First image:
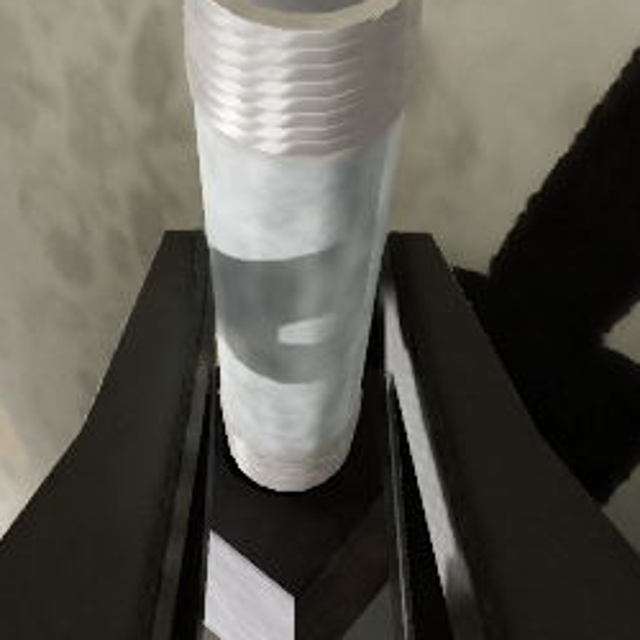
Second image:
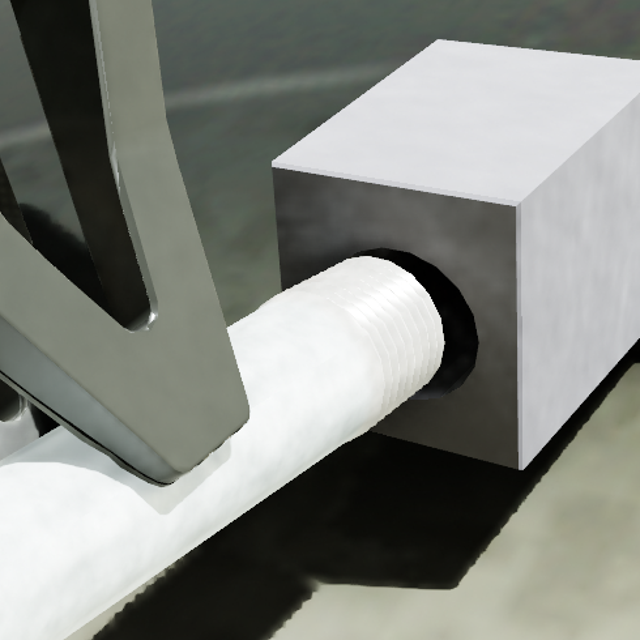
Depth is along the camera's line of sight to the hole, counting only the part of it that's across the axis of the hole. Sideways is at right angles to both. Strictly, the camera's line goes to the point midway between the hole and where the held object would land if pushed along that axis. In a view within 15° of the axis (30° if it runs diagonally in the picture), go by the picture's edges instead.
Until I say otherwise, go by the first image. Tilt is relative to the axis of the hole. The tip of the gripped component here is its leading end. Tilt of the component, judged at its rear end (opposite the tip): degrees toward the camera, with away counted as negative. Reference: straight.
6°

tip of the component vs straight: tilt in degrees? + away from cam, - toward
+6°

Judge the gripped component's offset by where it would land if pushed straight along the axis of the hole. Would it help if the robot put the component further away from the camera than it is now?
Yes
